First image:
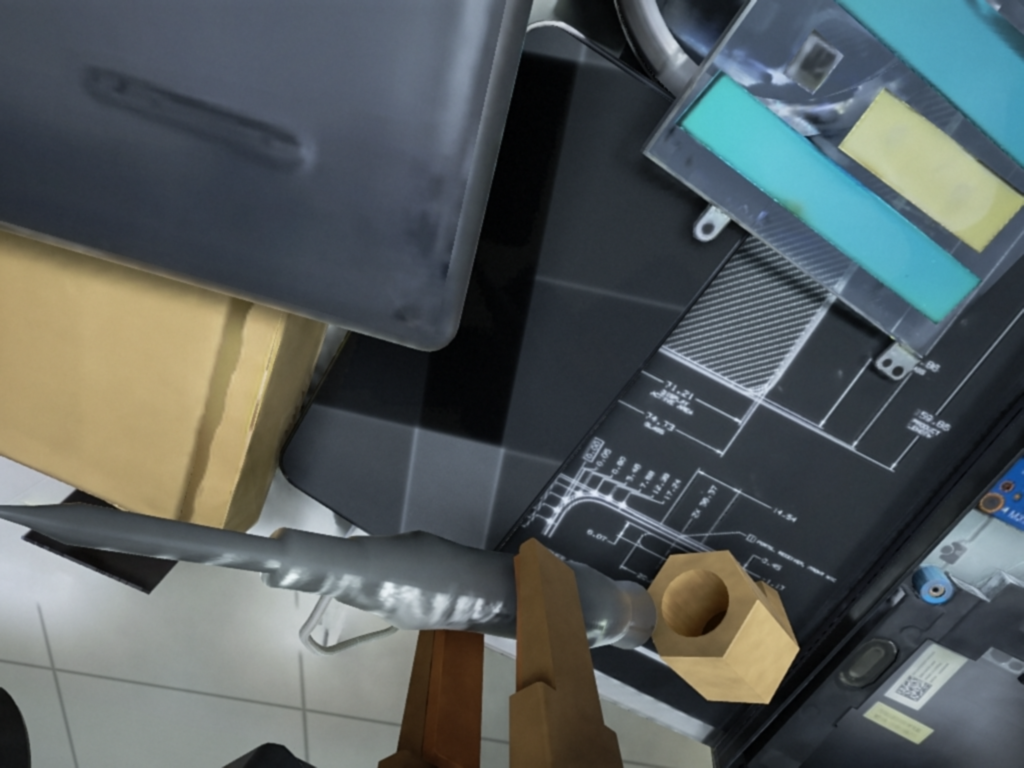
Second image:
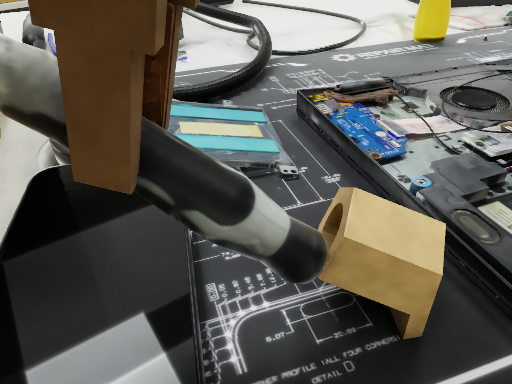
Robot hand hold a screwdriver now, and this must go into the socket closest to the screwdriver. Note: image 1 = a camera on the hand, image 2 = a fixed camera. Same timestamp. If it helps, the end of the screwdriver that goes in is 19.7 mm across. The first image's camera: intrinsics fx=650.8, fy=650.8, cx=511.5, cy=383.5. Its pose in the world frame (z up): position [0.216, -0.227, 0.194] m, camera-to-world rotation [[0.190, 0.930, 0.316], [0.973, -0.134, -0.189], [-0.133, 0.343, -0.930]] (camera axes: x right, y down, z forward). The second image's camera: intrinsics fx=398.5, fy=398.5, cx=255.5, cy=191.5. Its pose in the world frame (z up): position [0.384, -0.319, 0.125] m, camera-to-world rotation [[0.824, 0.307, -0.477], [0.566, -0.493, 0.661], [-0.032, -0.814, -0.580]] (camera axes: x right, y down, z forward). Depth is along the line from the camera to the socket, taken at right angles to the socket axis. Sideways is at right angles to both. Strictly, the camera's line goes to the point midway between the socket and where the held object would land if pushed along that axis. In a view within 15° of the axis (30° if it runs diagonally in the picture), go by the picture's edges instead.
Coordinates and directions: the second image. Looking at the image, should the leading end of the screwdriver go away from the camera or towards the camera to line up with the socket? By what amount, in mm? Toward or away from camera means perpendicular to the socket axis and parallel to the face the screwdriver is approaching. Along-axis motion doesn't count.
away, 13 mm

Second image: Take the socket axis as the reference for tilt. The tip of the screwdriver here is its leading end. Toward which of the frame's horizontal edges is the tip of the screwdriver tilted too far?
Toward the bottom edge

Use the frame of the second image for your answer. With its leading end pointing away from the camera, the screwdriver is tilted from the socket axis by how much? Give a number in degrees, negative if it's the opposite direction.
+17.8

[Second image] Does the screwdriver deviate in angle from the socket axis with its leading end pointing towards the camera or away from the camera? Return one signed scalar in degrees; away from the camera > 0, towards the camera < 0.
+17.8

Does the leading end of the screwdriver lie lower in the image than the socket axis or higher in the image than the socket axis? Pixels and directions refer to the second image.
lower

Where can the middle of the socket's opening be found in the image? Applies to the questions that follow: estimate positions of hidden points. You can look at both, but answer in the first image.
(694, 602)

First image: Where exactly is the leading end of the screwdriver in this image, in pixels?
(633, 615)

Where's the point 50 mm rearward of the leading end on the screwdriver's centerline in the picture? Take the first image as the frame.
(534, 600)

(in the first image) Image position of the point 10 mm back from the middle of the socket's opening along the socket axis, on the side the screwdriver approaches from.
(679, 586)

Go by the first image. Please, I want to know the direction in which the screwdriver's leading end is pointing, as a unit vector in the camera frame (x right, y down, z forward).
[0.60, 0.33, 0.73]

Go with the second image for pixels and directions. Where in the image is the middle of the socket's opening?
(329, 230)

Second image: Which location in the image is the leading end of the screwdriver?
(311, 261)

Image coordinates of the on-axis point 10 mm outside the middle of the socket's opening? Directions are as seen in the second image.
(303, 219)

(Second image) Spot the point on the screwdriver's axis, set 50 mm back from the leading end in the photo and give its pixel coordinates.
(175, 176)

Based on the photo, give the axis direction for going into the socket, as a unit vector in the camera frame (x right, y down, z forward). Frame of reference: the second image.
[0.93, 0.37, 0.04]

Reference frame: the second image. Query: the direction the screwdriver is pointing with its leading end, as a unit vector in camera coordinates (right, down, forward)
[0.79, 0.52, 0.33]

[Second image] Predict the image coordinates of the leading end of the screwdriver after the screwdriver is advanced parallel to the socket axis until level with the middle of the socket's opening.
(326, 267)

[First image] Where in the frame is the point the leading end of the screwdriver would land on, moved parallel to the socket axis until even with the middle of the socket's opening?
(641, 622)

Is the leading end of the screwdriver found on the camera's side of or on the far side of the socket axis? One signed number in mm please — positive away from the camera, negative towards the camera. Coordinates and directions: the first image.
+8

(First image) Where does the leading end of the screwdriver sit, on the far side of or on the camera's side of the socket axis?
far side

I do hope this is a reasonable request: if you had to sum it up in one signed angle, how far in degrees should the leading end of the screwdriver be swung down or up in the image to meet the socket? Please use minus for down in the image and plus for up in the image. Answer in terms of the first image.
-14.3°

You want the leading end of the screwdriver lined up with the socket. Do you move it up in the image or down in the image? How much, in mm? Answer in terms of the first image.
up, 15 mm

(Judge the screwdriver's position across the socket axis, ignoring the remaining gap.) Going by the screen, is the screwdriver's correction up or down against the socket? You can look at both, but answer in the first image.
The correction is up on the screen.
